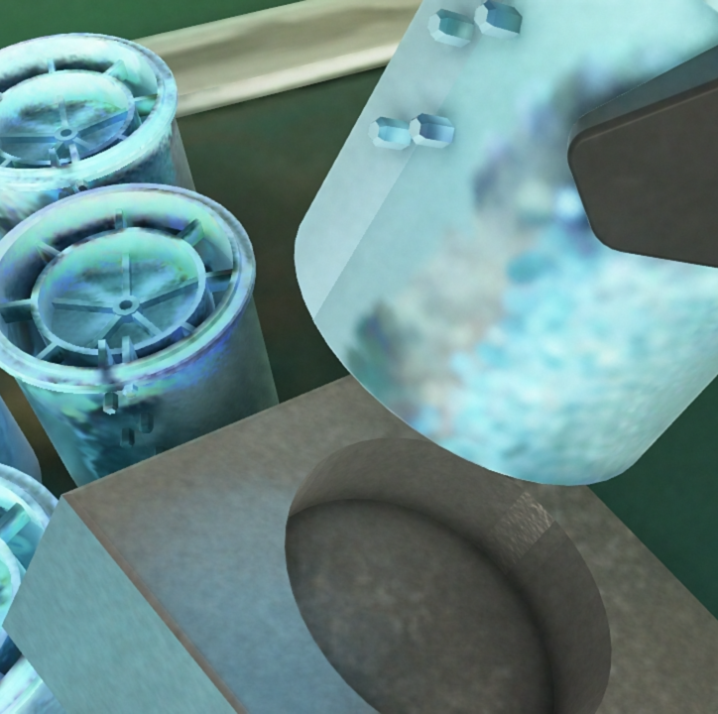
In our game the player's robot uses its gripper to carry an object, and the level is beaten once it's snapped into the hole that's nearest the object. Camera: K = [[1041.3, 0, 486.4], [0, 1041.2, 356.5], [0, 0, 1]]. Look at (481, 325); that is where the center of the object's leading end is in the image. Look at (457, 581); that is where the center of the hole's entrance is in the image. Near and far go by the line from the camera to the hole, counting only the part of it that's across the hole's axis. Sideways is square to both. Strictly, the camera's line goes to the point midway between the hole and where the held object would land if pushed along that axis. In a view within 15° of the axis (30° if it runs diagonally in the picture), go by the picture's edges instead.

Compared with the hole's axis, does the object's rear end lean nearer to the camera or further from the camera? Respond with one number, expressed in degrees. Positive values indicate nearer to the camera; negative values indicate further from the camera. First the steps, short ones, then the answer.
Leading end at (481, 325)
30 mm back along its center line: (618, 136)
If it were straight, that would be at (616, 136)
The difference has a component of 0.6 px further from the camera
At about 3.19 px/mm, that's 0.6 / 3.19 = 0.2 mm
Its rear end leans asin(0.2 / 30) = 0° that way
=> 0

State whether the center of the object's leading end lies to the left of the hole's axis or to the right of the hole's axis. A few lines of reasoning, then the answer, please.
Leading end at (481, 325), hole at (457, 581)
Gap along the axis ≈ 37.7 mm
Pushed straight in, it lands at (353, 504)
Its miss has a component of 129.8 px to the left
Scale that way ≈ 6.89 px/mm
Offset = 129.8 / 6.89 = 18.8 mm
=> Left

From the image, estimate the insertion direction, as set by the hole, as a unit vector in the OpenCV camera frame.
[-0.50, 0.67, 0.55]

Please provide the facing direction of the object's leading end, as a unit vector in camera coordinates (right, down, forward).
[-0.50, 0.67, 0.54]

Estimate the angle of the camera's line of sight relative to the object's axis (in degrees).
58

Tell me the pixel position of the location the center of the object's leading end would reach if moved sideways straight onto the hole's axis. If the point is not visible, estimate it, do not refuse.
(602, 414)

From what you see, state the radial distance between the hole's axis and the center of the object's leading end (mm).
18.9
